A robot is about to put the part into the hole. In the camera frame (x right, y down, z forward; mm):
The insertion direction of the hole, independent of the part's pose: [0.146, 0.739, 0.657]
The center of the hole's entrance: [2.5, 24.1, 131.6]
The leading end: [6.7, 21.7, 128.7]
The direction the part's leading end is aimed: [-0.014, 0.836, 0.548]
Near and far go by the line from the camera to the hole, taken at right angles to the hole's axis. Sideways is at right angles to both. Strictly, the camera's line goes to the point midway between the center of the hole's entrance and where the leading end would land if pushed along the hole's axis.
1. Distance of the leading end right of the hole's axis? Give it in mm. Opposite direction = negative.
5
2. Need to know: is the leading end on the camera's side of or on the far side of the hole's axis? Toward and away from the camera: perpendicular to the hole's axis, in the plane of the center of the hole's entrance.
camera's side
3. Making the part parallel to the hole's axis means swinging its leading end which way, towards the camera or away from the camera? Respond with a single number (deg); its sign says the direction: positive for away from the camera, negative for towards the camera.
7
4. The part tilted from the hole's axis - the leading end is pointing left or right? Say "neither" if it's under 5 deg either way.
left
